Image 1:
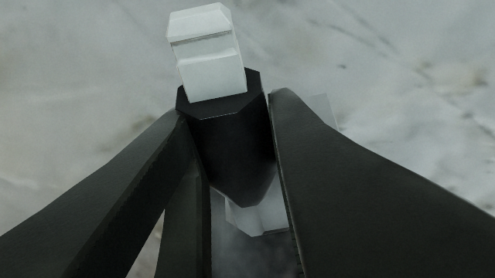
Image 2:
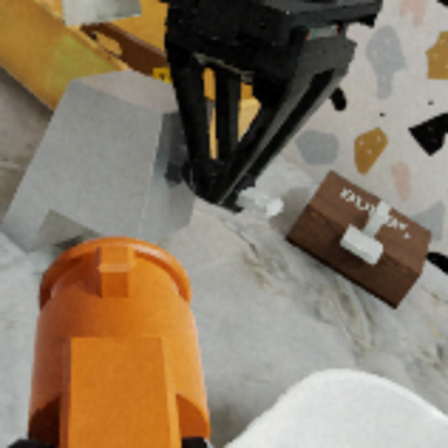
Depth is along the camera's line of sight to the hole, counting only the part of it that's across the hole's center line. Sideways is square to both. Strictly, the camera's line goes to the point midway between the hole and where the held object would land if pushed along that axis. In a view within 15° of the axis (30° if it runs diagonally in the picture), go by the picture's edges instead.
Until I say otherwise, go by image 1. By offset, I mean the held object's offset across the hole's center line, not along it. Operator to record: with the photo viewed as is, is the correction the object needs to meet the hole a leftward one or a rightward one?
Rightward
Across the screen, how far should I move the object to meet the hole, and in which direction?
3.6 mm to the right
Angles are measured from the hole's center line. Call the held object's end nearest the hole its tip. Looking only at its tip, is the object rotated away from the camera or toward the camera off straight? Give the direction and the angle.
Toward the camera, 3°
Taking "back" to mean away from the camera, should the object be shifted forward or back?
forward
